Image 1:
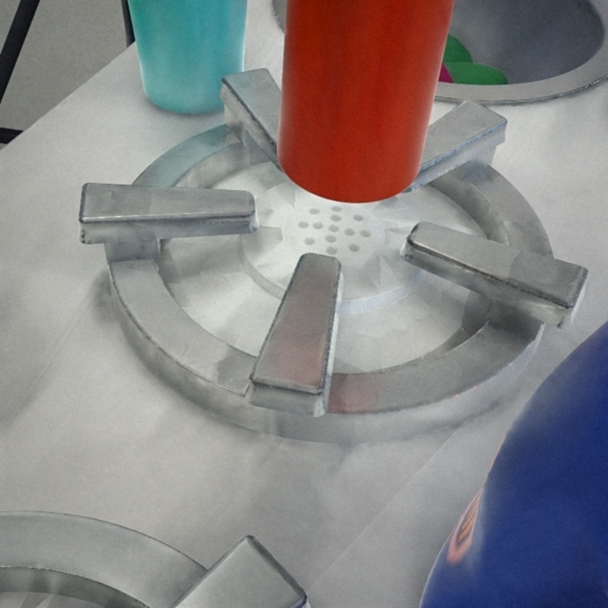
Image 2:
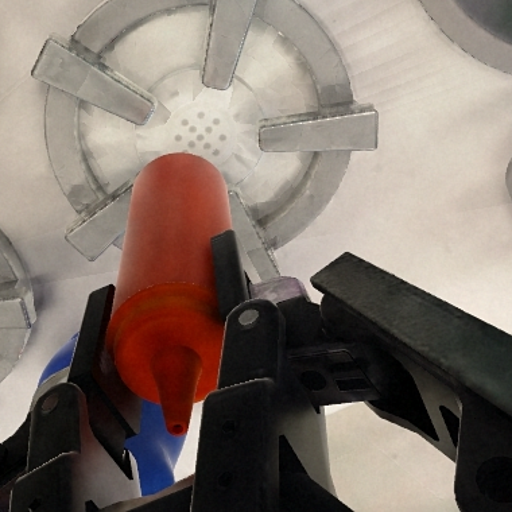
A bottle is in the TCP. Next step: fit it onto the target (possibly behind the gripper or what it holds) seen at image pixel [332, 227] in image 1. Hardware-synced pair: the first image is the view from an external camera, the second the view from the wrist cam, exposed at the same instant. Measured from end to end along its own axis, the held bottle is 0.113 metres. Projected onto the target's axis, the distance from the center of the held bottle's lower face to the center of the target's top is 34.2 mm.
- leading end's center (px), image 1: (347, 159)
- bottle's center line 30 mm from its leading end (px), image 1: (363, 48)
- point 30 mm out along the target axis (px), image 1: (341, 140)
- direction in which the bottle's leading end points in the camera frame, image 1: [-0.07, 0.68, 0.73]
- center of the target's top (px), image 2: (200, 136)
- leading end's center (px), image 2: (179, 195)
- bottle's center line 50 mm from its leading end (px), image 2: (178, 267)
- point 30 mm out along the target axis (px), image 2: (201, 161)
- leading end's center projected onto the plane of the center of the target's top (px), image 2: (180, 163)
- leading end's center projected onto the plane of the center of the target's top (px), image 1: (336, 260)
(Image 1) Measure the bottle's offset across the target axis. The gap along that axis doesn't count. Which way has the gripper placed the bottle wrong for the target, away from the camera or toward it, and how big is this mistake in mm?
Toward the camera, 14.3 mm.
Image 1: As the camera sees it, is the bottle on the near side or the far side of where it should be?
the near side
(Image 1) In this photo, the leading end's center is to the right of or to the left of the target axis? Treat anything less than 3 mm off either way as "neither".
neither
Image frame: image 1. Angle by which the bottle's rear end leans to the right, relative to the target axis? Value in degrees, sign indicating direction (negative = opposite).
+1
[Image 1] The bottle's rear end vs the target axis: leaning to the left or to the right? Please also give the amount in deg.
right, 1 degree
